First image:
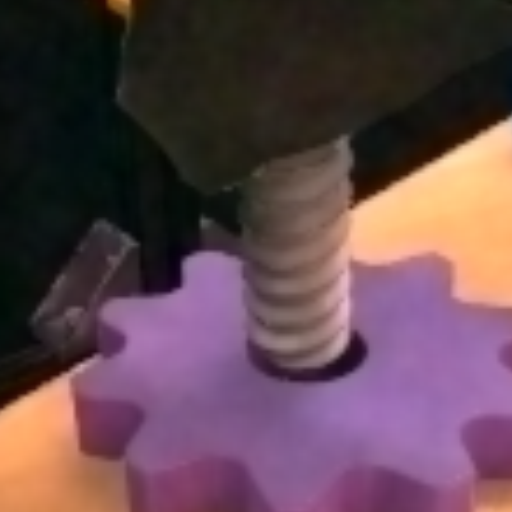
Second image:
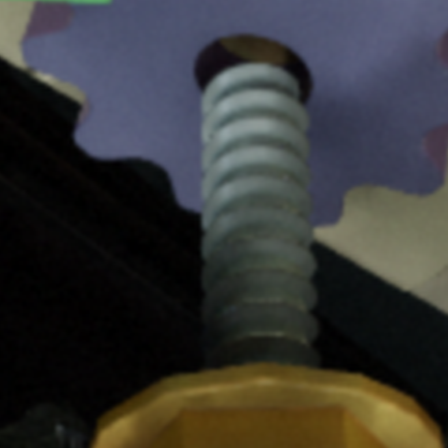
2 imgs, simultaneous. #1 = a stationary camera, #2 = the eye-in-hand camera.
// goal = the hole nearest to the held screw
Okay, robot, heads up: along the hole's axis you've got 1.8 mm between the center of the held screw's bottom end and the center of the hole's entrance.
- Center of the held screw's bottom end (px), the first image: (302, 336)
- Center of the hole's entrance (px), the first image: (306, 348)
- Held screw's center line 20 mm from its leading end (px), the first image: (298, 195)
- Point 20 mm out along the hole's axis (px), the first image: (302, 190)
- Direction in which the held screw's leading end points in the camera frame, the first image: [0.12, 0.77, 0.62]
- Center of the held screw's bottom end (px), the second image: (251, 94)
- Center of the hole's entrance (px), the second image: (252, 79)
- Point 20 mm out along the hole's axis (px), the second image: (220, 219)
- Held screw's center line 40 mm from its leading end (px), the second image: (257, 396)
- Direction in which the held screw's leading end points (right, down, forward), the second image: [0.01, -0.84, 0.55]
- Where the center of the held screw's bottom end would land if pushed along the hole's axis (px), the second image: (254, 82)
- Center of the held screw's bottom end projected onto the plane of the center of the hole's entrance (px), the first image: (302, 349)

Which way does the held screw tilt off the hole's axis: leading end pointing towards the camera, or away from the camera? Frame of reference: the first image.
Away

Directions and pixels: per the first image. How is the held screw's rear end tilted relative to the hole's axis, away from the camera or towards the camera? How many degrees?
Towards, 11 degrees
